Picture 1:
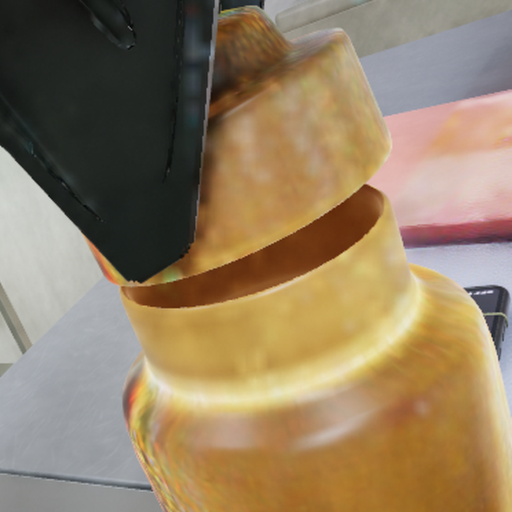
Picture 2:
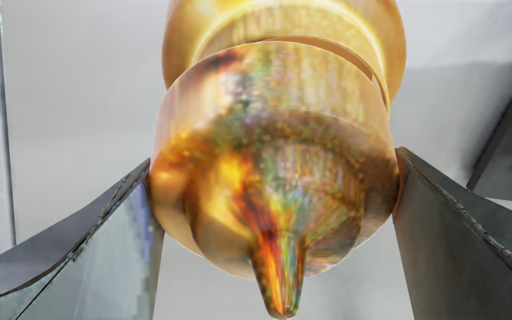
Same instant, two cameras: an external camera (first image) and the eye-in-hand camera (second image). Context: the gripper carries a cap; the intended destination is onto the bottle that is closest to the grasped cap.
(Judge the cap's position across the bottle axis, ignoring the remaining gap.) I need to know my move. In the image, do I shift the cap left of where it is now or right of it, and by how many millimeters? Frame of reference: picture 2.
Right of it, 5 mm
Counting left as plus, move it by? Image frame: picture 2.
-5 mm
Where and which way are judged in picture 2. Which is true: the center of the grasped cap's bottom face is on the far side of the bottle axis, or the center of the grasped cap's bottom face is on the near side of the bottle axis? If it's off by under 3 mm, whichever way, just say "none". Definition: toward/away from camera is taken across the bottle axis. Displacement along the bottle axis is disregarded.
none
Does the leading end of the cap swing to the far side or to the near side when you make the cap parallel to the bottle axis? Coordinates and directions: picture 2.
Far side
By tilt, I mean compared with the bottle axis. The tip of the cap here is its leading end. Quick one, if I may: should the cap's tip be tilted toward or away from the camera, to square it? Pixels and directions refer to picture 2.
Away
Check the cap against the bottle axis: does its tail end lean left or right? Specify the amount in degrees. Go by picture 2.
Left, 1.1°
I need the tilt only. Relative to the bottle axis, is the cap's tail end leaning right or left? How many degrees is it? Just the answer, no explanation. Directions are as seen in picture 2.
Left, 1.1°
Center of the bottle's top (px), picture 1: [243, 239]
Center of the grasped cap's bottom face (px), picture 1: [237, 207]
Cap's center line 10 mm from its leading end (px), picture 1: [214, 160]
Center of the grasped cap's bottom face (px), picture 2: [271, 136]
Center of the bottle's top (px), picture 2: [289, 122]
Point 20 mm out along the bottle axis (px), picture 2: [295, 173]
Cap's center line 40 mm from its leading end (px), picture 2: [277, 271]
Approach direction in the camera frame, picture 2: [-0.02, -0.64, 0.77]
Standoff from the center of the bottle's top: 5 mm
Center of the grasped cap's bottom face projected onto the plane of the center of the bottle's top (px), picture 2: [270, 124]
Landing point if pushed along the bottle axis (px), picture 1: [244, 229]
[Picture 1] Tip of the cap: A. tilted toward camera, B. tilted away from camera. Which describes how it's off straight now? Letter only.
A
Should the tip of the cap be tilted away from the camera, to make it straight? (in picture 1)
Yes
